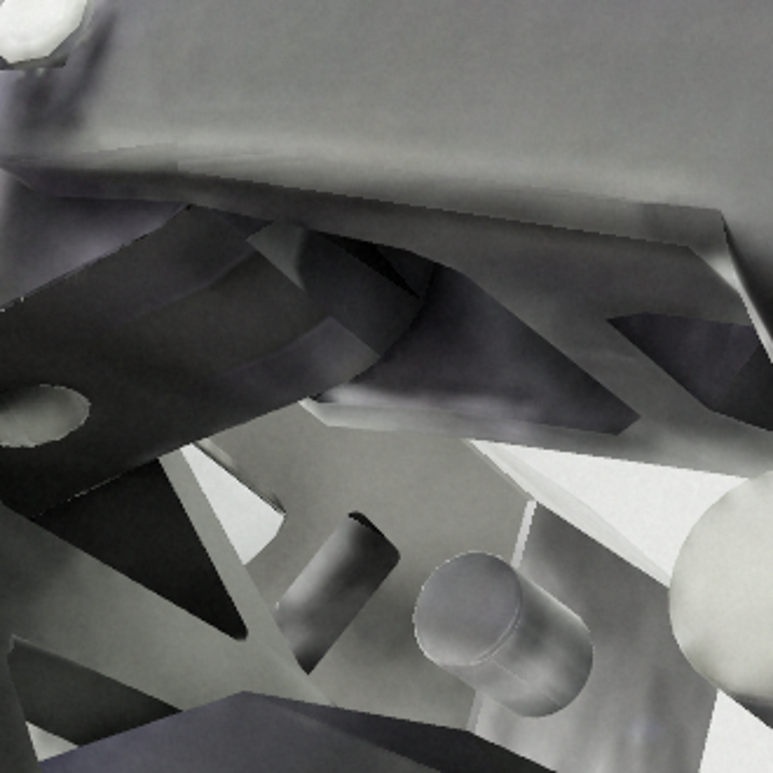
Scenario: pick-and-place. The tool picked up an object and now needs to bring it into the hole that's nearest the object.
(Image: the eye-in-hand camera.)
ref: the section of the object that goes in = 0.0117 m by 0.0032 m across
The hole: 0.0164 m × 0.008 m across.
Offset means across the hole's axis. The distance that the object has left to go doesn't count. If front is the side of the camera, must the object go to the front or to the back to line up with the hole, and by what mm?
To the front, 4.5 mm.

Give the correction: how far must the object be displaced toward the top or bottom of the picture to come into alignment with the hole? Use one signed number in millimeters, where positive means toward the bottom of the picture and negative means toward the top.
+0.9 mm

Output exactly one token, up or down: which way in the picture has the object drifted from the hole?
up

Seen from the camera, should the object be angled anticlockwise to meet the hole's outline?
Yes

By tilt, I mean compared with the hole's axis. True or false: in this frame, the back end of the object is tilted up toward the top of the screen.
True

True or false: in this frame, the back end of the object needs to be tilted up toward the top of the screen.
False

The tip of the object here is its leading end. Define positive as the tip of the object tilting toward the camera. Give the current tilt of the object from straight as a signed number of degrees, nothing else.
2.6

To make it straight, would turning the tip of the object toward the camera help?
No

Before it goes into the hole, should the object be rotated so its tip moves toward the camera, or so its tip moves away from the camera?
It should be rotated so its tip moves away from the camera.
